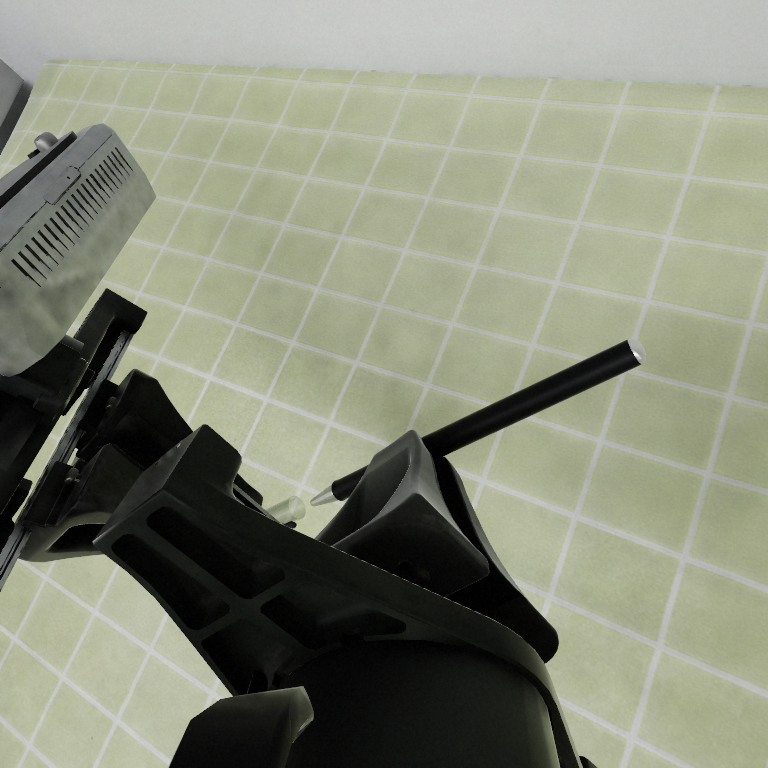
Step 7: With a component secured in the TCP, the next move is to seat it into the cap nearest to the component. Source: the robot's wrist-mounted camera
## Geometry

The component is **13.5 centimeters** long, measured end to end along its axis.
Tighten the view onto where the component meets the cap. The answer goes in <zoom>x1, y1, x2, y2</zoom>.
<zoom>240, 440, 370, 570</zoom>
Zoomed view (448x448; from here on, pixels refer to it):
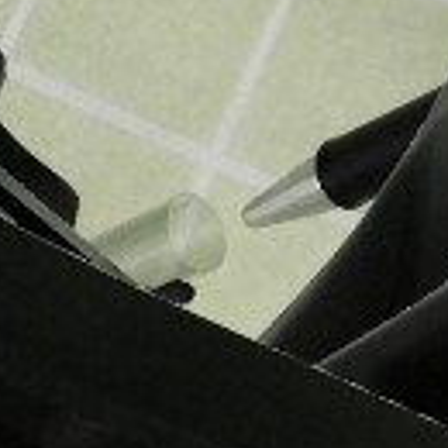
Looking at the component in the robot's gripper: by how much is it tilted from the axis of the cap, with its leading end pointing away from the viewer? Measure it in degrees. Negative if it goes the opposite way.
+4.8
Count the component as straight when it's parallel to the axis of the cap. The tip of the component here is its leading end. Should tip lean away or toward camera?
toward
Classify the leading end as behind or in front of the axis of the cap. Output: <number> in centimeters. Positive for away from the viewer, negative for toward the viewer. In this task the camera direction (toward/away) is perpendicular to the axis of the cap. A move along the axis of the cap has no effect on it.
+0.8
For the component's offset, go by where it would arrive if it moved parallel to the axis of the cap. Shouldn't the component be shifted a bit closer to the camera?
Yes
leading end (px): (250, 217)
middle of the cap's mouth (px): (196, 232)
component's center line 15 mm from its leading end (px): (338, 176)
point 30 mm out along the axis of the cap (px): (395, 140)
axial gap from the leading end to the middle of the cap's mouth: 0.1 cm
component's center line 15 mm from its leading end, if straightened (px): (345, 173)
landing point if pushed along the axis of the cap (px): (241, 221)
